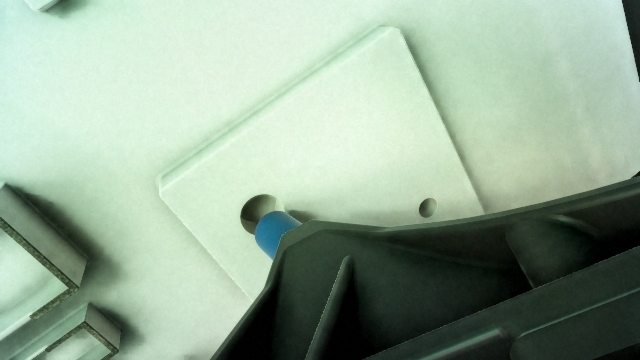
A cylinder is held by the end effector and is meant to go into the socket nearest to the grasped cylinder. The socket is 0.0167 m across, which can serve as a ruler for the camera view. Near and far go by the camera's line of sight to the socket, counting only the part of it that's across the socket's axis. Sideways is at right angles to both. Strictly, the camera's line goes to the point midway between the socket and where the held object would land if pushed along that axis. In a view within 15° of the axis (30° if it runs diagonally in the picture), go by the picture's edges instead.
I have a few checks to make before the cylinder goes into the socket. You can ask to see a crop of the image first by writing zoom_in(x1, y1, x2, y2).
zoom_in(230, 170, 330, 270)
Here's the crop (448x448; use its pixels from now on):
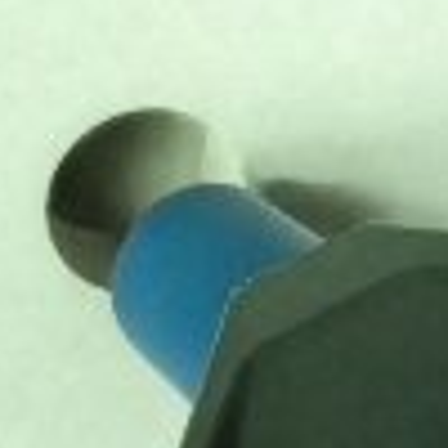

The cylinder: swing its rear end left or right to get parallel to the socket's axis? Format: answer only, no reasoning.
left

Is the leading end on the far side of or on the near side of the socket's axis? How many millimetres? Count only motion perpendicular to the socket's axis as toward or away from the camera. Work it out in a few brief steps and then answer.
Leading end at [201, 276], socket at [147, 203]
Gap along the axis ≈ 9.1 mm
Pushed straight in, it lands at [176, 233]
Its miss has a component of 40.4 px to the far side
Scale that way ≈ 10.54 px/mm
Offset = 40.4 / 10.54 = 3.8 mm
Final answer: far side, 3.8 mm
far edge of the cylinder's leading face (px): [245, 351]
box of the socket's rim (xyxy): [47, 110, 243, 294]
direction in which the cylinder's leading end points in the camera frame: [-0.45, -0.19, 0.87]
